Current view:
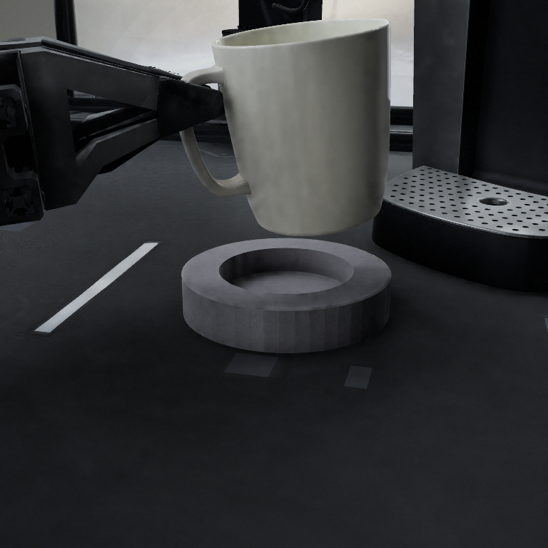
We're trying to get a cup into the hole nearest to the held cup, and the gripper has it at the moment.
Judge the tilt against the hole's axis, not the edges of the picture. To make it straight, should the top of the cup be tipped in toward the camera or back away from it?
It should be tipped 3 degrees back away from the camera.
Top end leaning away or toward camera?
toward
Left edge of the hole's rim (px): (219, 268)
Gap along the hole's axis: 33.1 mm
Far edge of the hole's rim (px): (287, 247)
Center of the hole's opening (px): (286, 269)
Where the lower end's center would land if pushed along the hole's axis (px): (317, 279)
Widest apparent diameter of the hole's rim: 134 px
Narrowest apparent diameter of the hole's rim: 46 px
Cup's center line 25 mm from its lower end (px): (313, 166)
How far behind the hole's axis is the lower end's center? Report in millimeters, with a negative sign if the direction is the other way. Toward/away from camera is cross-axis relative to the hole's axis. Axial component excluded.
-14.0
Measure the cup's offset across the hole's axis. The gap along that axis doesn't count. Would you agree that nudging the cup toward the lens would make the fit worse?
Yes
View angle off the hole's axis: 70°
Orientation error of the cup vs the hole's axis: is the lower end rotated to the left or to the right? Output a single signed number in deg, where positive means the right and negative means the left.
7
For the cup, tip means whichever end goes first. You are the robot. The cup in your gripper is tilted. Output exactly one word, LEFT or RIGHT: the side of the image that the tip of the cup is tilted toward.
RIGHT
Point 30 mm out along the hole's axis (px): (286, 213)
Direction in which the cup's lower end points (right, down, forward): [0.12, 0.91, 0.39]
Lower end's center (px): (318, 215)
